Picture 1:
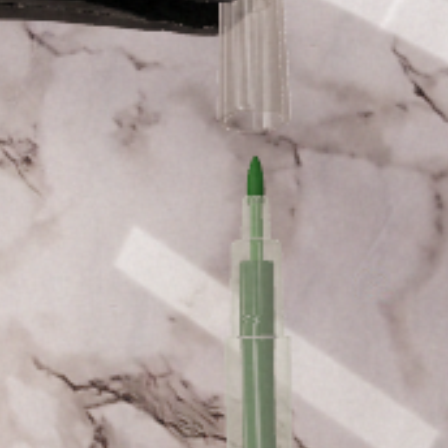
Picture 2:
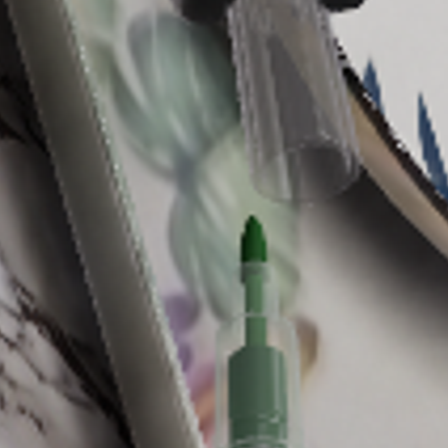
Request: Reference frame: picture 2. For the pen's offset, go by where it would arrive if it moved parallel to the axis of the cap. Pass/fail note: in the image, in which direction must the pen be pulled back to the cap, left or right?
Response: Right
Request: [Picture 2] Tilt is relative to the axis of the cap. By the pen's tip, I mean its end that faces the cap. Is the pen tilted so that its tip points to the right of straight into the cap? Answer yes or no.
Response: yes
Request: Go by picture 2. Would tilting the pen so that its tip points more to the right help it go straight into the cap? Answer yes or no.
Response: no
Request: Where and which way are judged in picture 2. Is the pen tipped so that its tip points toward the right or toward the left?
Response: Its tip points toward the right.
